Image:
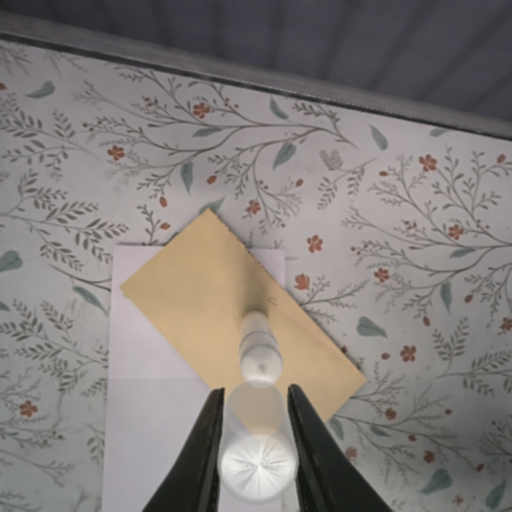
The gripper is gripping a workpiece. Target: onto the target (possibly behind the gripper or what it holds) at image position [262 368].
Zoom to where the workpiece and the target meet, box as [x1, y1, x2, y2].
[160, 310, 360, 510]
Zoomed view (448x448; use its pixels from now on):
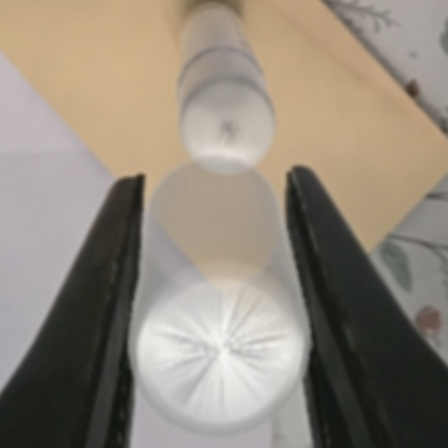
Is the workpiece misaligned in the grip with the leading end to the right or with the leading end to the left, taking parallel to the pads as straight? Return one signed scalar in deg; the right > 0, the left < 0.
0
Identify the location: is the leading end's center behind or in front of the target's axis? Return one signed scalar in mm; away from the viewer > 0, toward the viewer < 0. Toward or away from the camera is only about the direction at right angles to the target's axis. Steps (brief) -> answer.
Leading end at (213, 224), target at (228, 130)
Gap along the axis ≈ 23.8 mm
Pushed straight on, it lands at (208, 160)
Its miss has a component of 27.0 px away from the viewer
Scale that way ≈ 4.4 px/mm
Offset = 27.0 / 4.4 = 6.1 mm
So: 6.1
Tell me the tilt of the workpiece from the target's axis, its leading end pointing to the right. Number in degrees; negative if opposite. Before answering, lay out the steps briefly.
Leading end at (213, 224)
20 mm back along its center line: (218, 317)
If it were straight, that would be at (219, 309)
The difference has a component of 1.7 px to the left
At about 6.86 px/mm, that's 1.7 / 6.86 = 0.2 mm
Its rear end leans asin(0.2 / 20) = 1° that way, so its leading end points to the right
So: 1
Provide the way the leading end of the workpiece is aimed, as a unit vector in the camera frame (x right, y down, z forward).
[-0.04, -0.01, 1.00]
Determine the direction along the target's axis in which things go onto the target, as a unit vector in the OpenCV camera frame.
[-0.05, 0.05, 1.00]
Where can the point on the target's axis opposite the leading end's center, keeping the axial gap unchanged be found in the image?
(238, 186)
